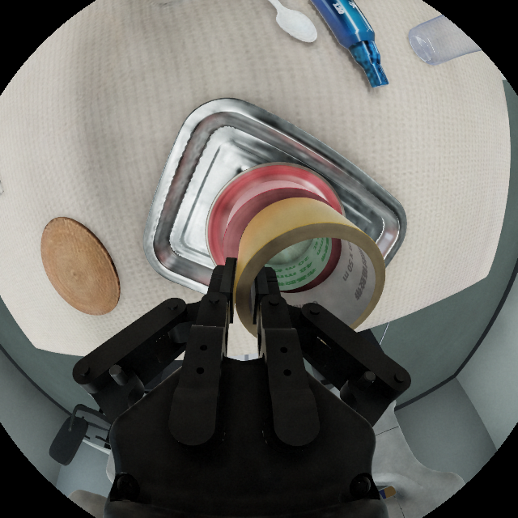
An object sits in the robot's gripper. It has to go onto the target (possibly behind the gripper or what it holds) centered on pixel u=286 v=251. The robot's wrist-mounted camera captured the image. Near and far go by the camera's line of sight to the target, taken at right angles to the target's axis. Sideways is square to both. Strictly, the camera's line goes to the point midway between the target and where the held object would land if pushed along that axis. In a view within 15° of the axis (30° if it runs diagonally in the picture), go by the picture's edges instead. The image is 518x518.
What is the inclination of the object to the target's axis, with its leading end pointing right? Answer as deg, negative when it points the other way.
+1
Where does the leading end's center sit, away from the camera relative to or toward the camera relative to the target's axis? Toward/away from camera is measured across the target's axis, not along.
away
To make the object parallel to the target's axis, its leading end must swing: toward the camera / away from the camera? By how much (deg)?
0 degrees
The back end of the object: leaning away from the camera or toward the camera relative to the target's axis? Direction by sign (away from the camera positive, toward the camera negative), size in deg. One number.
0
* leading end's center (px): (296, 254)
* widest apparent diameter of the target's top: 125 px
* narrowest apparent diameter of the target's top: 112 px
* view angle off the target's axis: 28 degrees
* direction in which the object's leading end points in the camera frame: [-0.04, -0.47, 0.88]
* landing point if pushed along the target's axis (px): (295, 252)
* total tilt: 2 degrees
